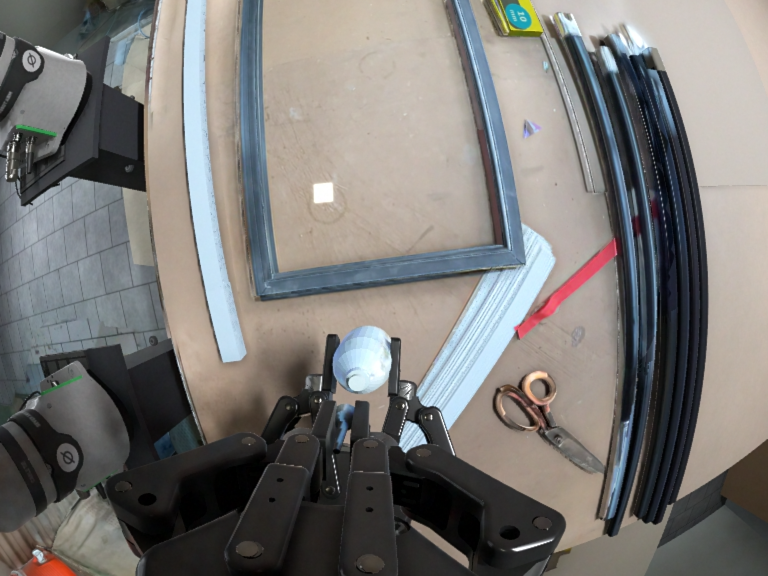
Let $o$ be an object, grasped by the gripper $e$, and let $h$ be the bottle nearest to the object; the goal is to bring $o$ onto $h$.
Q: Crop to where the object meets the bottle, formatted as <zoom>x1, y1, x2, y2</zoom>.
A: <zoom>270, 340, 400, 470</zoom>
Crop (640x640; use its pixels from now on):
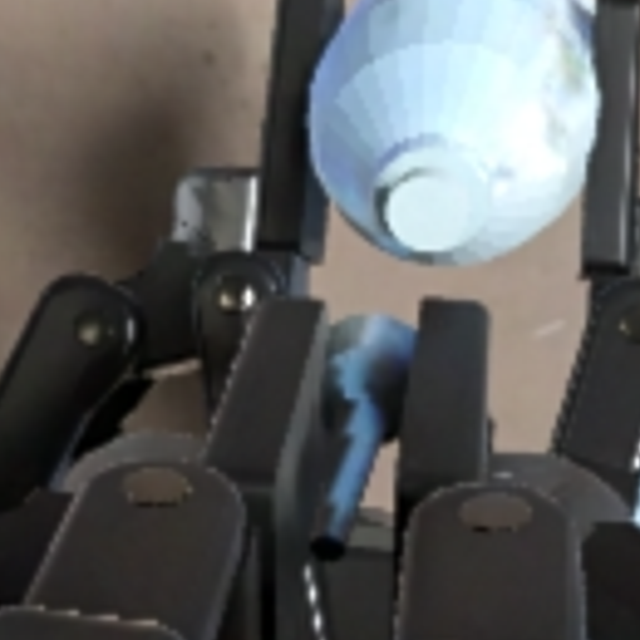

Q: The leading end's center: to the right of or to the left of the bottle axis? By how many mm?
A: 0.6 mm left

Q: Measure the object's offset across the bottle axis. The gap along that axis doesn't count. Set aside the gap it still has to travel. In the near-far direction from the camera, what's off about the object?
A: It's too far from the camera.

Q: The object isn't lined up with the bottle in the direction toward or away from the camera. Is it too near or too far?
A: Too far
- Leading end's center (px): (373, 371)
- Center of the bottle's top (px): (426, 214)
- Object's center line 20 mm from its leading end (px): (344, 473)
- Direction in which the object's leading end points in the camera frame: [0.03, -0.11, 0.99]
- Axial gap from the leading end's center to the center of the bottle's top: 24.4 mm
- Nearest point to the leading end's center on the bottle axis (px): (399, 305)
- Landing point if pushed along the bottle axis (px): (402, 274)
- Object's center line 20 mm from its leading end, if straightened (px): (343, 470)
